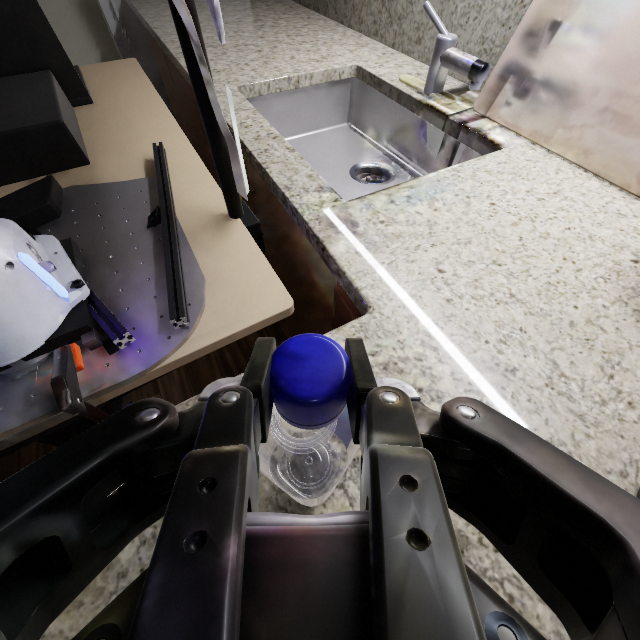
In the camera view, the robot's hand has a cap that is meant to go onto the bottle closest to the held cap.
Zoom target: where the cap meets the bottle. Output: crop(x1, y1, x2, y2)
crop(240, 340, 370, 470)
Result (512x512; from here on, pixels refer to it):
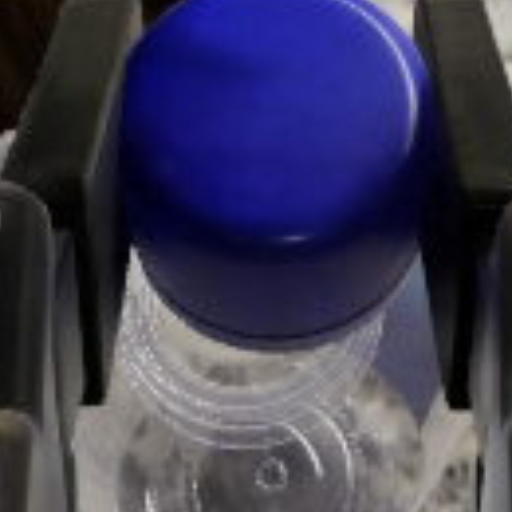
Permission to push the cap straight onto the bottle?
No. Tilt the cap's back end 6 deg toward the viewer, pivoting on its bottom. Move the cap 4.7 mm to the left. Then slide it straight on.
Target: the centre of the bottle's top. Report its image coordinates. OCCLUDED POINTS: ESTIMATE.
(236, 232)
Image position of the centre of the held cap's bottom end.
(278, 208)
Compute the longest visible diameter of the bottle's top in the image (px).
231
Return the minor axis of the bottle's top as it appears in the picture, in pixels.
219
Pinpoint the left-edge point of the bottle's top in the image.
(122, 245)
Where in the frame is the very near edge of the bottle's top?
(247, 349)
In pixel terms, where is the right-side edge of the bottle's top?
(350, 219)
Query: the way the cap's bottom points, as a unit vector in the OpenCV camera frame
[0.00, 0.64, 0.77]
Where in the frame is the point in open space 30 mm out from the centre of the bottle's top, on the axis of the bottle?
(221, 120)
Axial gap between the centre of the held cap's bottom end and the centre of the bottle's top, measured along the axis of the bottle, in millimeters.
8.1 mm
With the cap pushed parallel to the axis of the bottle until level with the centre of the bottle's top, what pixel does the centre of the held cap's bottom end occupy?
(280, 233)
